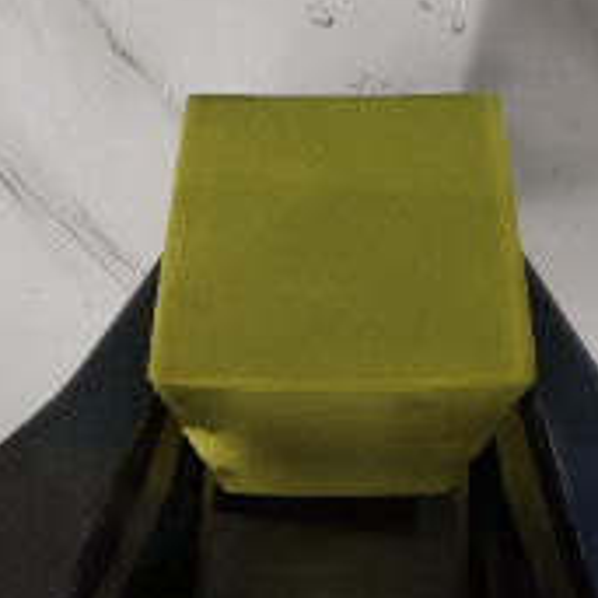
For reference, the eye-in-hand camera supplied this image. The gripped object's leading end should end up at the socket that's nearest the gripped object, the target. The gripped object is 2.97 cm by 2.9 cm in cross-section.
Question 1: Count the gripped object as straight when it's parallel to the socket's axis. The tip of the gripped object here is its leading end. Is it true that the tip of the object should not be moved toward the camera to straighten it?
No

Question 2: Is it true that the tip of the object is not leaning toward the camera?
Yes

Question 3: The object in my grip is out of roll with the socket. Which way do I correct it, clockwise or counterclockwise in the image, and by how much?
Clockwise, by 7°.

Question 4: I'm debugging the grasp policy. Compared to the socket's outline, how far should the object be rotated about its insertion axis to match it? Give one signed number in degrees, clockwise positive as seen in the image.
7°

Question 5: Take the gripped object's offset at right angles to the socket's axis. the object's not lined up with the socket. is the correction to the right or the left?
to the left
